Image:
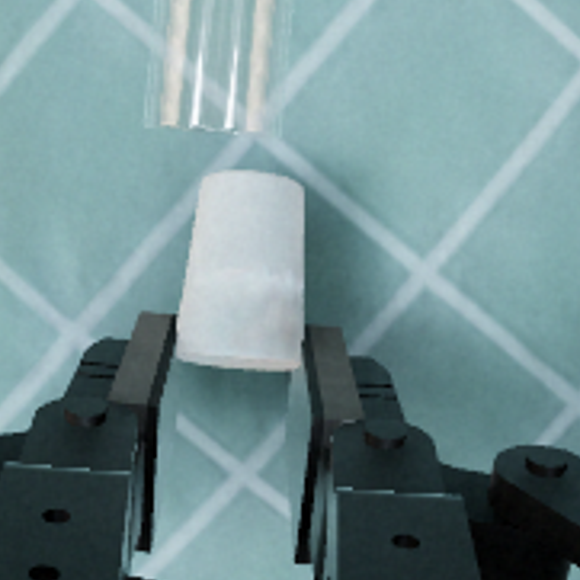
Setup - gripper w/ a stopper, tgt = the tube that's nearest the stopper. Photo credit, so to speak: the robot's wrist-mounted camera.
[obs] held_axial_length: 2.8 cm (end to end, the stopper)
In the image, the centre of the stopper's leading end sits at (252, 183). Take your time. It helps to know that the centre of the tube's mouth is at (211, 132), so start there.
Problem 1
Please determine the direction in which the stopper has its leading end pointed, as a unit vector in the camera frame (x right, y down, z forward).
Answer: [0.09, -0.93, 0.36]
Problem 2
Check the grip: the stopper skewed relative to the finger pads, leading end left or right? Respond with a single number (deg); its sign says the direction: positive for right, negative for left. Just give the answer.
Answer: 0.5
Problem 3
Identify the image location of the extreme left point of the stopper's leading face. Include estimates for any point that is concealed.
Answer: (201, 179)
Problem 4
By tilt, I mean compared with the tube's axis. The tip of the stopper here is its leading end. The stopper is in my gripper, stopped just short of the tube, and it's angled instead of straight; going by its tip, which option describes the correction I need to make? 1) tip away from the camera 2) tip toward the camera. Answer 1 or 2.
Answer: 2
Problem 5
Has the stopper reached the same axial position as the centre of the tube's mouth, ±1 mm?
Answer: no
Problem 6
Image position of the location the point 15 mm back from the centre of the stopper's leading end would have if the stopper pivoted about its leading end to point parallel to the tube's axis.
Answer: (243, 278)
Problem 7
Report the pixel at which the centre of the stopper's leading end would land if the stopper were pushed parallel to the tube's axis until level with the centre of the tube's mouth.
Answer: (257, 134)
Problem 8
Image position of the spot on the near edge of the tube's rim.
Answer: (210, 133)
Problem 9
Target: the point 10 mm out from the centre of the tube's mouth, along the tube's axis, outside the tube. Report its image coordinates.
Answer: (205, 201)
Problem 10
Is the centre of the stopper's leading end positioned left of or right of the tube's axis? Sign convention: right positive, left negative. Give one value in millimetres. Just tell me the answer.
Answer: 6.8
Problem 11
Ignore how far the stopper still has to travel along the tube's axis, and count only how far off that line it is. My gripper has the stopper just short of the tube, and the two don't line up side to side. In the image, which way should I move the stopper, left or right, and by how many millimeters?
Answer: Left, 6.8 mm
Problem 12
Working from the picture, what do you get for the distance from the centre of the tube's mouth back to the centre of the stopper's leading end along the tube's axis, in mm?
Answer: 7.7
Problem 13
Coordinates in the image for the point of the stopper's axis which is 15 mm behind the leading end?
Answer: (244, 278)
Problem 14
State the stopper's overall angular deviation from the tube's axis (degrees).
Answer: 19.2
